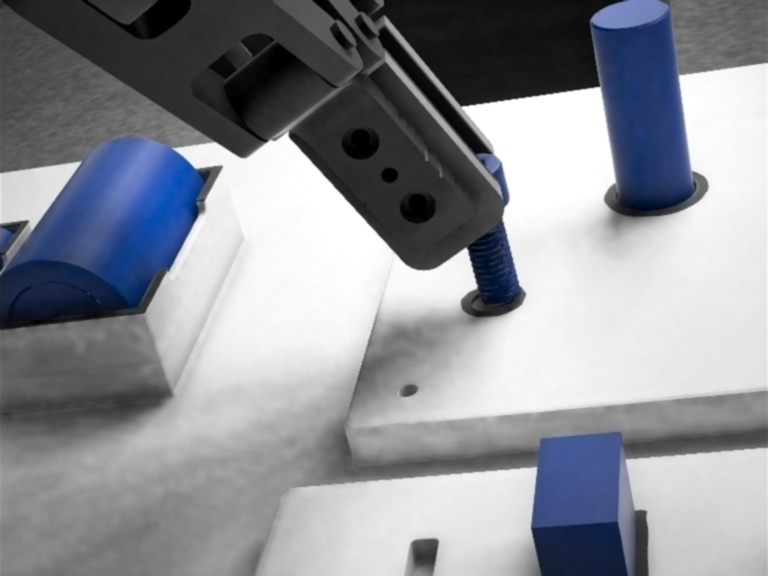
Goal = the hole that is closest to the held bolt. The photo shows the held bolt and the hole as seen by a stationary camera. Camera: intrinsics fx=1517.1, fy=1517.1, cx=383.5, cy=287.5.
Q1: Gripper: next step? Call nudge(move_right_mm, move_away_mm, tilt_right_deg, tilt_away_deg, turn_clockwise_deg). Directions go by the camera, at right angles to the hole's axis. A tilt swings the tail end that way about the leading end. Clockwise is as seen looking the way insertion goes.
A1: nudge(-1.6, 0.3, 2, -1, 0)
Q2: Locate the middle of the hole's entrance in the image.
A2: [493, 299]
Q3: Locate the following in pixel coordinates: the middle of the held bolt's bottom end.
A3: [501, 296]
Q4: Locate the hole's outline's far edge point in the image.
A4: [490, 288]
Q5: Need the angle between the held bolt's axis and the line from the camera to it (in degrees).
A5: 60.8
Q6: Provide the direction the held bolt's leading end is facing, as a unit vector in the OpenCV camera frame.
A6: [0.26, 0.85, 0.46]
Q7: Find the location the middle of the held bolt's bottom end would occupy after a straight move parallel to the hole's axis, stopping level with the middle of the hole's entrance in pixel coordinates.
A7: [501, 298]
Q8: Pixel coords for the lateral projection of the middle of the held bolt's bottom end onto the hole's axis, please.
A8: [492, 297]
